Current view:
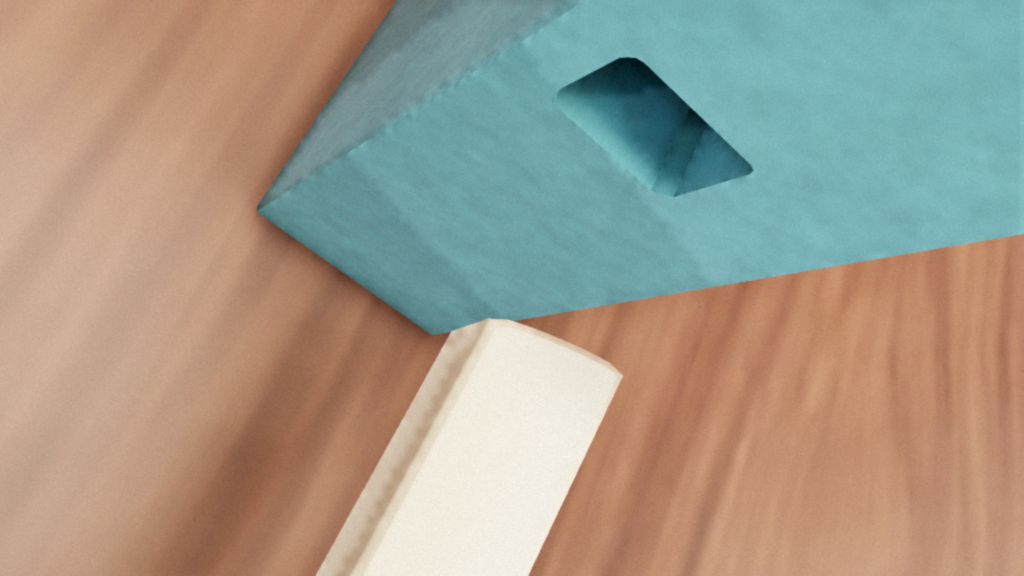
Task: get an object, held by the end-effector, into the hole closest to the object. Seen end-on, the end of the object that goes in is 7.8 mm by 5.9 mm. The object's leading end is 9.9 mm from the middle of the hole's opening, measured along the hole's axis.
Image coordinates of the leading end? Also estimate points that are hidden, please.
[544, 338]
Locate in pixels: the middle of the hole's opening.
[648, 133]
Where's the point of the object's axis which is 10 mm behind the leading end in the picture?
[456, 517]
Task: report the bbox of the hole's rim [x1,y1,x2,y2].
[551, 57, 750, 195]
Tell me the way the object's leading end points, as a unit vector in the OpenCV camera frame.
[0.43, -0.82, 0.37]
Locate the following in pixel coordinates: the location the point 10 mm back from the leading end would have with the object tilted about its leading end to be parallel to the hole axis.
[457, 517]
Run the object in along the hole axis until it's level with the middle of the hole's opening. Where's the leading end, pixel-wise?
[617, 188]
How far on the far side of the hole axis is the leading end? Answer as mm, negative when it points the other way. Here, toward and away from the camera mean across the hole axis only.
6.0
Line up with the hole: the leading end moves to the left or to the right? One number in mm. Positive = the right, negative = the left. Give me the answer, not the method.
0.2
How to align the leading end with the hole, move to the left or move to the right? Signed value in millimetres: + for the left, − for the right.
-0.2
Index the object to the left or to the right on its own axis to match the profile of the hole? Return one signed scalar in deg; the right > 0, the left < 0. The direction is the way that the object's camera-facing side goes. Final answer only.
7
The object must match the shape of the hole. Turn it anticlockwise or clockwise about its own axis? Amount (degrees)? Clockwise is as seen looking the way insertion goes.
clockwise, 7 degrees
